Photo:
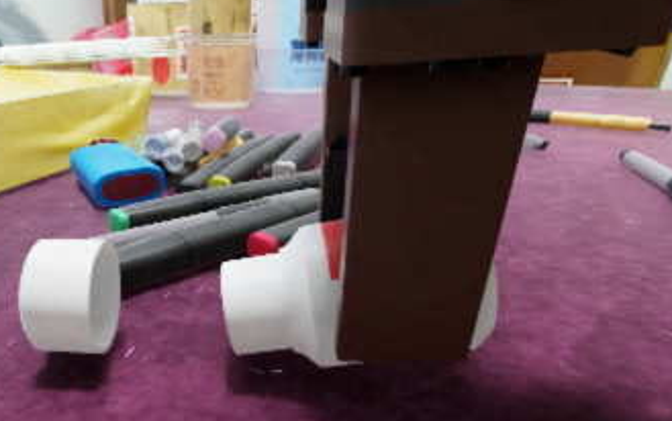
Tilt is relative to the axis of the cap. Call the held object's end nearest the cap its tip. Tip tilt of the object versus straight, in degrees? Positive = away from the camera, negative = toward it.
+5.9°
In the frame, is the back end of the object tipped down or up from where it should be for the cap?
up
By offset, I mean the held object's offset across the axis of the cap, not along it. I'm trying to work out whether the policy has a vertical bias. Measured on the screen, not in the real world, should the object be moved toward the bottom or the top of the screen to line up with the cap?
Top
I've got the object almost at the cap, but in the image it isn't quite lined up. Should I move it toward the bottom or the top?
top
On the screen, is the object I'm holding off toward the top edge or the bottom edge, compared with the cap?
bottom
